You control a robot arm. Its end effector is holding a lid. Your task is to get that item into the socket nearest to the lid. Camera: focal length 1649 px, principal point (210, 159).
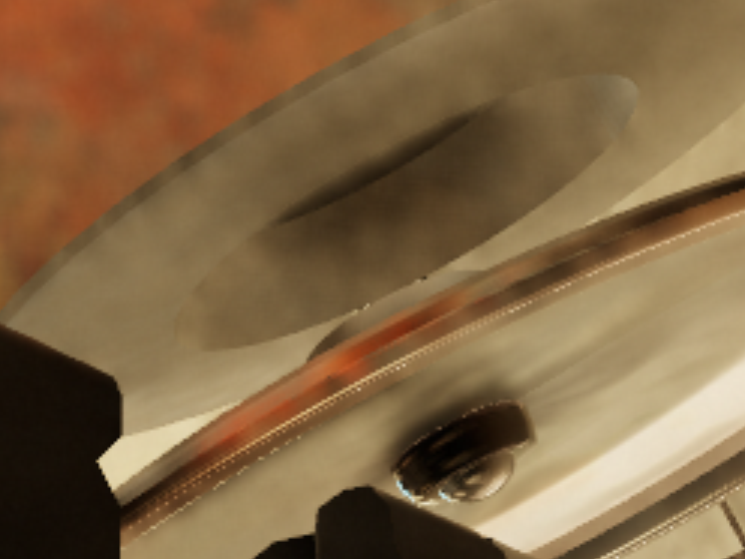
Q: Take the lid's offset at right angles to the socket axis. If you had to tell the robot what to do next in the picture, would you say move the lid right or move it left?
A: I'd say move it right.
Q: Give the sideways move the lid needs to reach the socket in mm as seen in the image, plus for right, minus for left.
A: +5 mm
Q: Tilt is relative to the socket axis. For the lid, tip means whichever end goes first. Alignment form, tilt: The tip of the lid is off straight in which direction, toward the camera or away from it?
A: The tip is off straight by 7° away from the camera.
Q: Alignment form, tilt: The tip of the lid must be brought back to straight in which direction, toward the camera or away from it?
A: The tip must be brought back 7° toward the camera.
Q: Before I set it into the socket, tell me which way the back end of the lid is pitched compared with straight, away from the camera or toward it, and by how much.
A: Toward the camera by 7°
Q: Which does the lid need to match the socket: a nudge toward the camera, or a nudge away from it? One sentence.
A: It needs a nudge toward the camera.
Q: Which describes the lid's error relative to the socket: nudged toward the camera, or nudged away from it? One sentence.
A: It's nudged away from the camera.
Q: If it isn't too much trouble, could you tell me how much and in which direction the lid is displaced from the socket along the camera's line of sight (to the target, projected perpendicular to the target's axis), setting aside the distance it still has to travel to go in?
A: 2 mm away from the camera
